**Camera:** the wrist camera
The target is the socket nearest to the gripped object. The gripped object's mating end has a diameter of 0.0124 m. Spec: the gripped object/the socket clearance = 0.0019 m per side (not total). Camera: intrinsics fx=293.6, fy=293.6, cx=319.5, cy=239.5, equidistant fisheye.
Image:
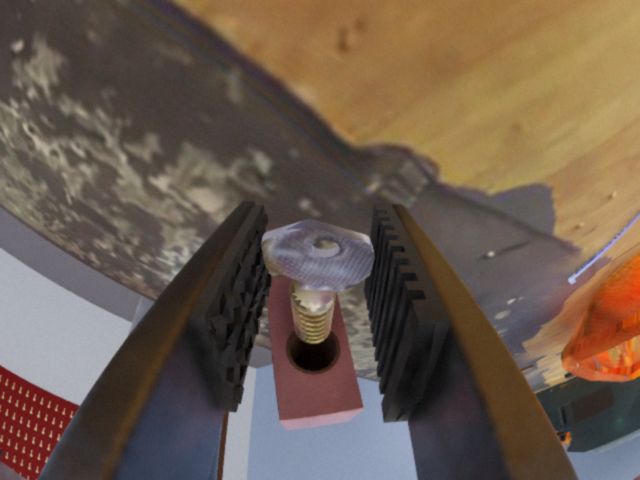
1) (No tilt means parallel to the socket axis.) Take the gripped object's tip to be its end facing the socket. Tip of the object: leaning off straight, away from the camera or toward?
Away

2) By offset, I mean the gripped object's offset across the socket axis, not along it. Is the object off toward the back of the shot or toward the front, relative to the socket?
Toward the back
